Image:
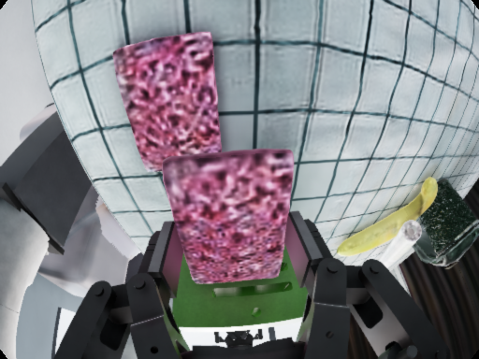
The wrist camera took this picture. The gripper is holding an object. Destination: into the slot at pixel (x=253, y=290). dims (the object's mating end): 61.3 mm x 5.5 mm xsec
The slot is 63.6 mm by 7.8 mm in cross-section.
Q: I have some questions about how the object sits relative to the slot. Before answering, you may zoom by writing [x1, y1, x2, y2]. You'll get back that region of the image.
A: [120, 80, 370, 330]
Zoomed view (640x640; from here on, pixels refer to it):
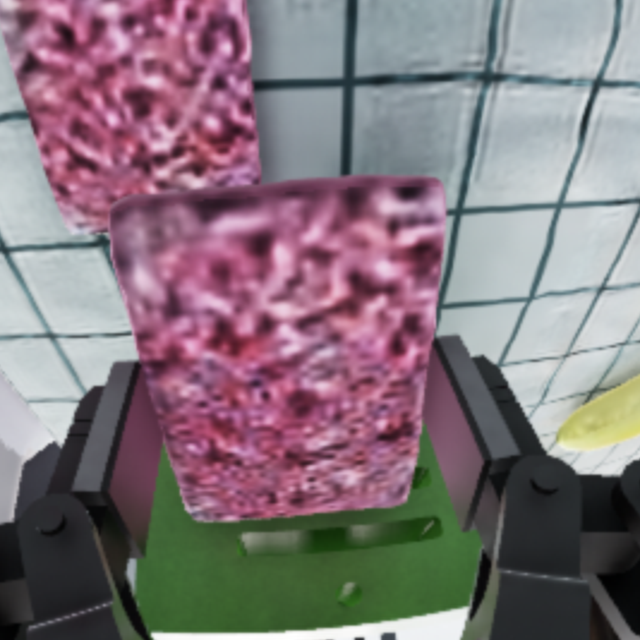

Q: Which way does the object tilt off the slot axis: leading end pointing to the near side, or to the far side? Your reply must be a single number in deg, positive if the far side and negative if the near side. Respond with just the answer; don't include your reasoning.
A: -13.9

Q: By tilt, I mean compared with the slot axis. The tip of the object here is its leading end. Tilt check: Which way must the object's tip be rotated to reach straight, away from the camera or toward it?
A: The tip must be rotated 13.9° away from the camera.

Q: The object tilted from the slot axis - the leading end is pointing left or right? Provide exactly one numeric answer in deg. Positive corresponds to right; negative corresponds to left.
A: +7.5

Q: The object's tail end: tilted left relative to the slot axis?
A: Yes

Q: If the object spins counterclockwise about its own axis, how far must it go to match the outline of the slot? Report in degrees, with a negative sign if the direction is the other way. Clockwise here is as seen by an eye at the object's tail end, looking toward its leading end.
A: +0.8

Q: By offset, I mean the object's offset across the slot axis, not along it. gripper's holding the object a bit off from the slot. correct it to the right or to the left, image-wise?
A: to the right

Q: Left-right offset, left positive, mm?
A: 14 mm

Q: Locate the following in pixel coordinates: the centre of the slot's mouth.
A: [341, 538]

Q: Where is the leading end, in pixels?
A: [300, 511]

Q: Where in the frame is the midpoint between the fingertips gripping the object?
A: [289, 388]

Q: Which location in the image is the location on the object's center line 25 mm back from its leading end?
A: [295, 455]

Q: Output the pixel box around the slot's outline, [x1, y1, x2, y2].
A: [236, 517, 441, 556]

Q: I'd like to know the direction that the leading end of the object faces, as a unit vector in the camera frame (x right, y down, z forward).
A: [0.03, 0.89, 0.46]

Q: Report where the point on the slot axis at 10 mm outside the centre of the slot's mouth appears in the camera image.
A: [345, 529]

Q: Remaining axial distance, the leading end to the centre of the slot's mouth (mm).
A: Unclear at this size: roughly 7 to 24 mm. A closer look would help.

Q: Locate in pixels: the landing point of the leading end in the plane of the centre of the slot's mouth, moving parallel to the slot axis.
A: [298, 528]
